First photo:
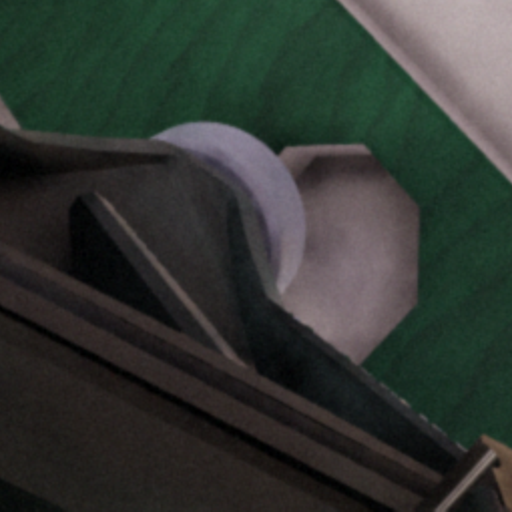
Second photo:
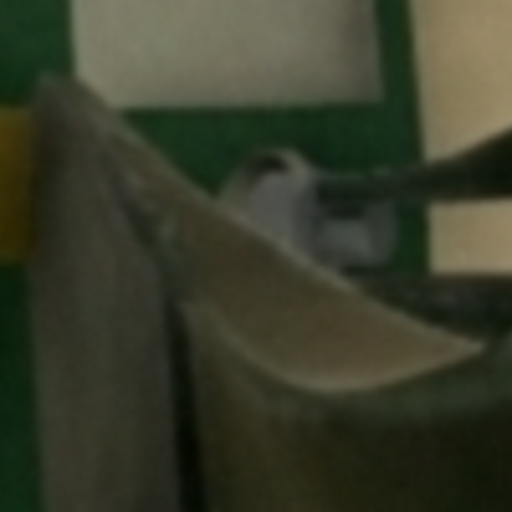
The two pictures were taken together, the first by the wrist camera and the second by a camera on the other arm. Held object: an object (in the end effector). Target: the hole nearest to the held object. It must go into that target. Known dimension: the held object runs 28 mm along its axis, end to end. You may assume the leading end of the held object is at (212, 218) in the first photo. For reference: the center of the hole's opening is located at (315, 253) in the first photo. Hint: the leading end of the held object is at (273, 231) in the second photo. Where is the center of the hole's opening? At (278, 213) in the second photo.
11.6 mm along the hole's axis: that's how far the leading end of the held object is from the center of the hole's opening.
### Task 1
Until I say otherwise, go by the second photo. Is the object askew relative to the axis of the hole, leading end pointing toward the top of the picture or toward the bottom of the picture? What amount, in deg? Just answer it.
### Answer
6 degrees up
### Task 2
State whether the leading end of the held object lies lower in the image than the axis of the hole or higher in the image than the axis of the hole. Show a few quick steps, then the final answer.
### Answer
Leading end at (273, 231), hole at (278, 213)
Gap along the axis ≈ 11.6 mm
Pushed straight in, it lands at (247, 233)
Its miss has a component of 16.7 px toward the bottom of the picture
Scale that way ≈ 4.33 px/mm
Offset = 16.7 / 4.33 = 3.9 mm
So: lower
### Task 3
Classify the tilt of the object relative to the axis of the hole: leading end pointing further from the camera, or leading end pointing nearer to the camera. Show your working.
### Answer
Leading end at (273, 231)
20 mm back along its center line: (349, 231)
If it were straight, that would be at (321, 226)
The difference has a component of 32.6 px further from the camera
At about 3.96 px/mm, that's 32.6 / 3.96 = 8.2 mm
Its tail end leans asin(8.2 / 20) = 24° that way, so its leading end points nearer to the camera
So: nearer
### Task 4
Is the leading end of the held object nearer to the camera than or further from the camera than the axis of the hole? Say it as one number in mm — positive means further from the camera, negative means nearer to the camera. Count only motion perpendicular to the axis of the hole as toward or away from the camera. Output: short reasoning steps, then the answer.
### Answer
The second photo: leading end at (273, 231), hole at (278, 213)
The first photo: leading end at (212, 218), hole at (315, 253)
Let g be the gap along the axis, d the offset away from the second photo's camera, and s the offset downward in the second photo
s ≈ 3.8 mm
In the second photo it looks -1.5 mm out along the axis: 0.51 g + 0.86 d - 0.01 s = -1.5
In the first photo it looks 14.0 mm out along the axis: 0.52 g - 0.72 d + 0.46 s = 14.0
Solving: g = 11.6 mm, d = -8.6 mm
So: -8.6
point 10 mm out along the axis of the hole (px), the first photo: (275, 244)
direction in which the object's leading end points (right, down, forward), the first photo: [0.37, -0.07, 0.93]
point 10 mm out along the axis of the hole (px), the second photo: (300, 210)
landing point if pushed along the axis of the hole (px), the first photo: (259, 229)
